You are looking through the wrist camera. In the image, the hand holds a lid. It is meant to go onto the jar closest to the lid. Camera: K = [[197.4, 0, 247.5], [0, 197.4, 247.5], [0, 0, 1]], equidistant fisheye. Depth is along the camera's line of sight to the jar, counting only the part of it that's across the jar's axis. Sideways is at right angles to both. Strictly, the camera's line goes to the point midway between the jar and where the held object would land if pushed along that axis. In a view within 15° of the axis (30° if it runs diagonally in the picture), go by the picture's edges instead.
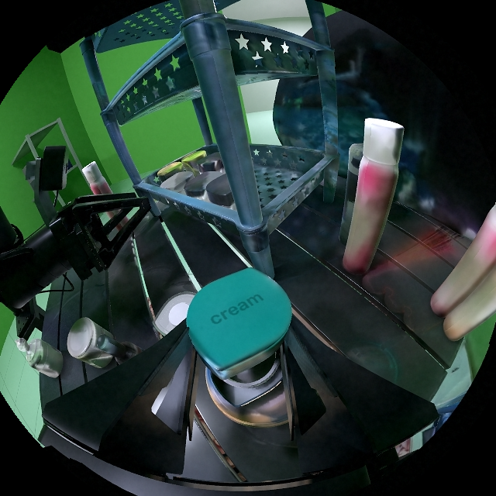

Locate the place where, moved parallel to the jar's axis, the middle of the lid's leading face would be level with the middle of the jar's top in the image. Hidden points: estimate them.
[242, 329]
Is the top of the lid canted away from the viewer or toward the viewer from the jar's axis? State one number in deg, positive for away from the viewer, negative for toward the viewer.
3
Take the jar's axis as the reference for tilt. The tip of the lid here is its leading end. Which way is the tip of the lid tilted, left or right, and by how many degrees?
Left, 14 degrees
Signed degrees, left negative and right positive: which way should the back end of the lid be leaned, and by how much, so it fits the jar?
-14°
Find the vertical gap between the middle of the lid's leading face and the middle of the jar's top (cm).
0.67
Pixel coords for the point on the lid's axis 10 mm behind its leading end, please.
[238, 314]
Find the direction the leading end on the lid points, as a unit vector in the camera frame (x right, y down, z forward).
[0.00, 0.81, 0.59]
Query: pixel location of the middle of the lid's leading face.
[239, 325]
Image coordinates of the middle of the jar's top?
[244, 353]
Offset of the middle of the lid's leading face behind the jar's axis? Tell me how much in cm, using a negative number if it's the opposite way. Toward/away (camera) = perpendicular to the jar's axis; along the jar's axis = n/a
1.19
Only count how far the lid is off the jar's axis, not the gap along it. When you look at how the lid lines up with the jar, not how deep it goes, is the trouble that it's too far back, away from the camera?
Yes
